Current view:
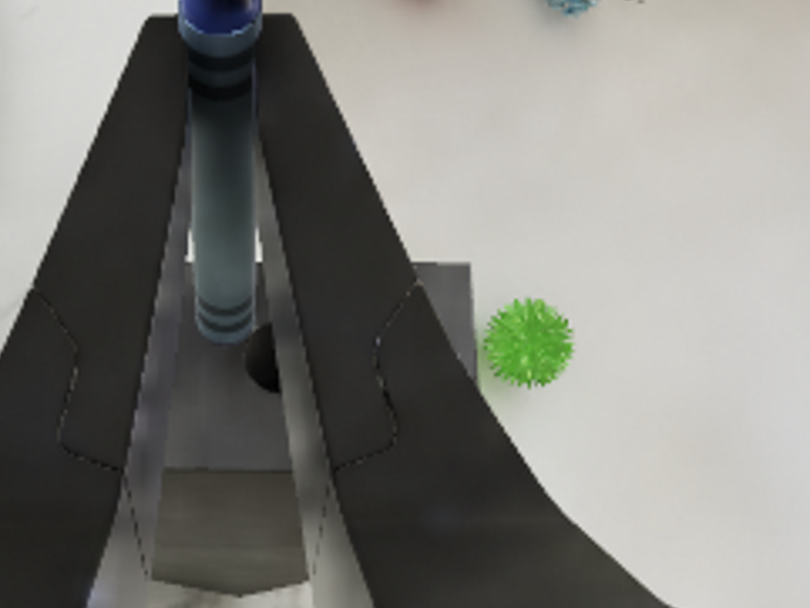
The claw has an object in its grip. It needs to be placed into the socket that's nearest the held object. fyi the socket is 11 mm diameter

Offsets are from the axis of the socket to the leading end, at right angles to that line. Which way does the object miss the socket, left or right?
left
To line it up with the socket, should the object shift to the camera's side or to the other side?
the camera's side
